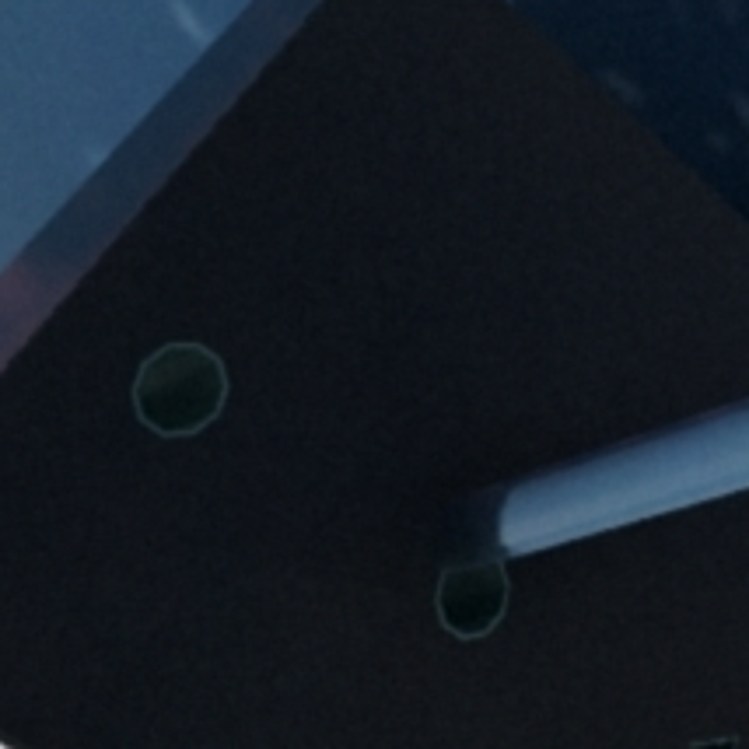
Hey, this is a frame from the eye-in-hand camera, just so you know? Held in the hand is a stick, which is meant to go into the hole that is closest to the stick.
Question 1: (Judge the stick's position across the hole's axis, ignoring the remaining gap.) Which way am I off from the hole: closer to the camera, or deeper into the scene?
Closer to the camera.

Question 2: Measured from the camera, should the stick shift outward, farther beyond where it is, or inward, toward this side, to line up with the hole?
Outward

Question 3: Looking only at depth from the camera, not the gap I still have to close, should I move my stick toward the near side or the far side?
Toward the far side.

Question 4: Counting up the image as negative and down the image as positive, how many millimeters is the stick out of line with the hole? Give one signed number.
-5.8 mm

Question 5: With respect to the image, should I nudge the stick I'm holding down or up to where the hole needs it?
down

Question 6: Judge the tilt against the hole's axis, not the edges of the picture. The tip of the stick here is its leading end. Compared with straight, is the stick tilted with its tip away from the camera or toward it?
It's tilted with its tip away from the camera.

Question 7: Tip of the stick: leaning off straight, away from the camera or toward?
Away

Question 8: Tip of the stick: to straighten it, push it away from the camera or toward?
Toward
